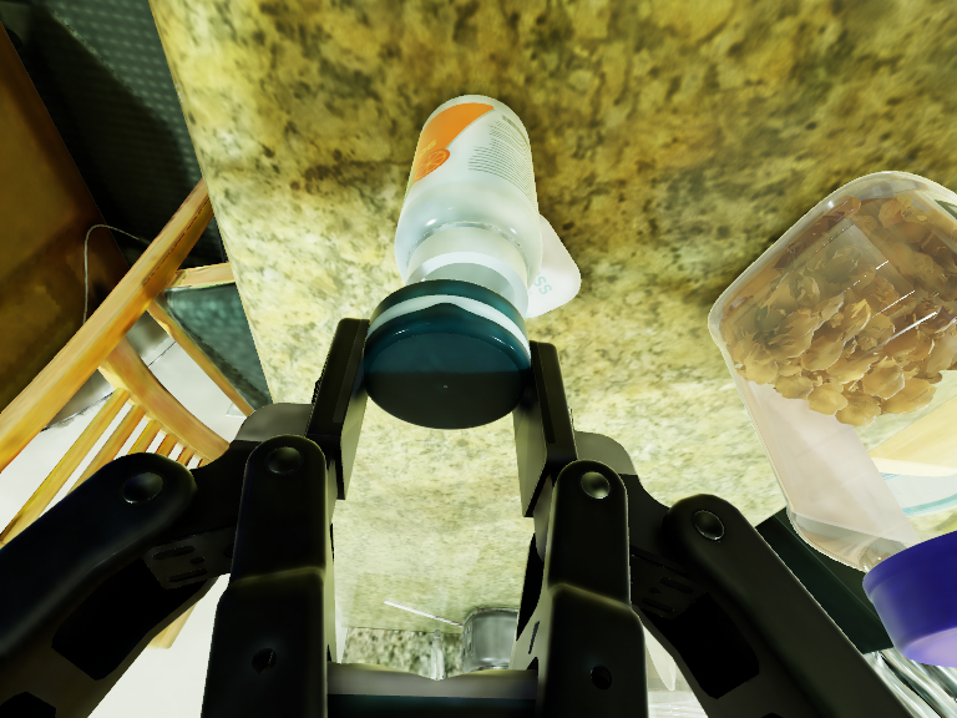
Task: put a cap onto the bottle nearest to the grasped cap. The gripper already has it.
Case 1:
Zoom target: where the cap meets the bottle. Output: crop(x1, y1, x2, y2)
crop(290, 80, 600, 390)
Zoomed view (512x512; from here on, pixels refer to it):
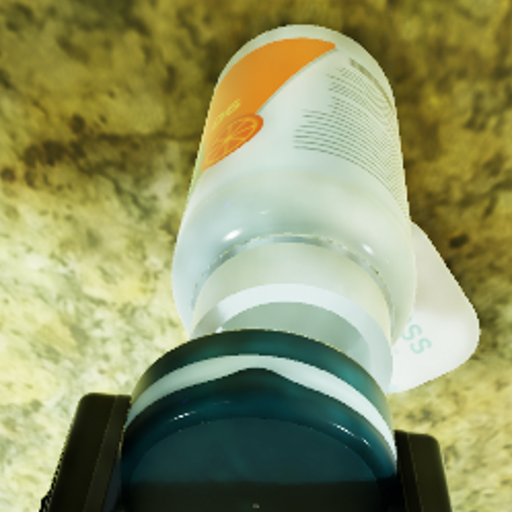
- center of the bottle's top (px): (289, 370)
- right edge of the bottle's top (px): (392, 380)
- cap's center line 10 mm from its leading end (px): (257, 481)
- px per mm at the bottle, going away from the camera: 4.1
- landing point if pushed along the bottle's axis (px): (271, 328)
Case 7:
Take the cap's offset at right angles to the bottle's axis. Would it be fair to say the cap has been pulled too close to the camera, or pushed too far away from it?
pulled
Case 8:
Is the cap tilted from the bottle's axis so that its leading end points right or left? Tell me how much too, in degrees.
left, 1.3°
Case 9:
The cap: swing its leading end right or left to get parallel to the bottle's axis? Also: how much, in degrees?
right, 1.3°
